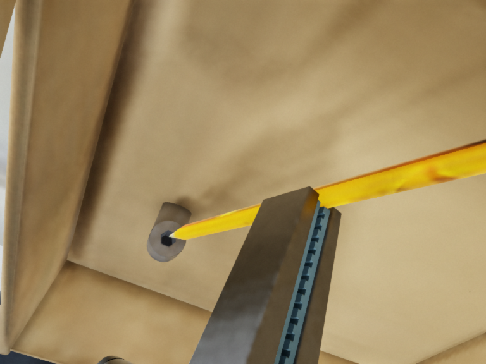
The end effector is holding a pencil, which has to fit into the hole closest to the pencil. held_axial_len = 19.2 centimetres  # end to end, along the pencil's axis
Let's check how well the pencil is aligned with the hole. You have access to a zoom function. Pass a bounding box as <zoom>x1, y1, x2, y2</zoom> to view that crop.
<zoom>120, 180, 220, 280</zoom>
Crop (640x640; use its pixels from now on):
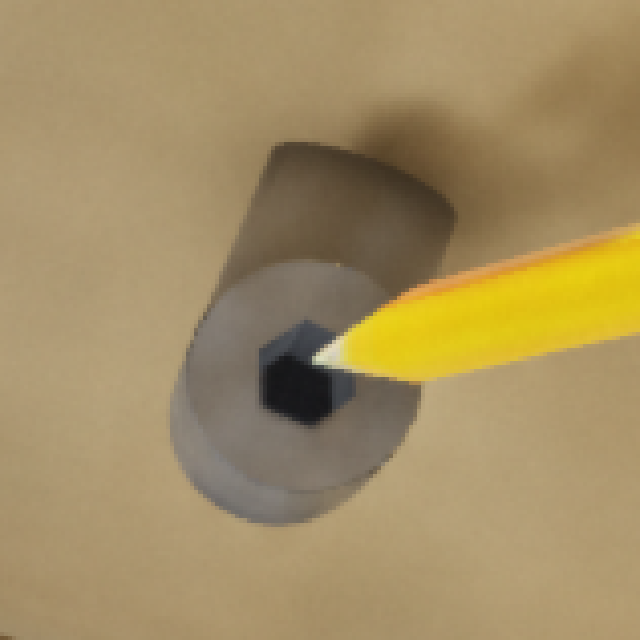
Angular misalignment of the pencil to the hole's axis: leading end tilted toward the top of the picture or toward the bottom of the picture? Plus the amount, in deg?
up, 4 deg
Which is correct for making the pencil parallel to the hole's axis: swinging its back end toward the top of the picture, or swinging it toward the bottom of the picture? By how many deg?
up, 4 deg
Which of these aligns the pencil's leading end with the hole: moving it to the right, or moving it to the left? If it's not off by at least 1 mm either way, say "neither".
neither
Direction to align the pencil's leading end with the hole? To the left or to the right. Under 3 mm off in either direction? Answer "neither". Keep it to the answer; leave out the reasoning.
neither
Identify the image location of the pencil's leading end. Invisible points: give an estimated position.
(314,360)
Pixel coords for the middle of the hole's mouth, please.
(307,373)
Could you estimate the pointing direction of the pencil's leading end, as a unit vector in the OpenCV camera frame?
[-0.60, 0.23, 0.76]
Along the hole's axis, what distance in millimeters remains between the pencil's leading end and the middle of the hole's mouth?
Unclear when looking along the axis: about 0 to 9 mm. A side view would help.
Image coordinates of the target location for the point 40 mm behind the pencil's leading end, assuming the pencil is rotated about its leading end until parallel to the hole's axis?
(386,245)
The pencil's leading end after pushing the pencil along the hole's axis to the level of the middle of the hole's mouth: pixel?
(306,374)
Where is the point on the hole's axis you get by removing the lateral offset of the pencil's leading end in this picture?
(316,359)
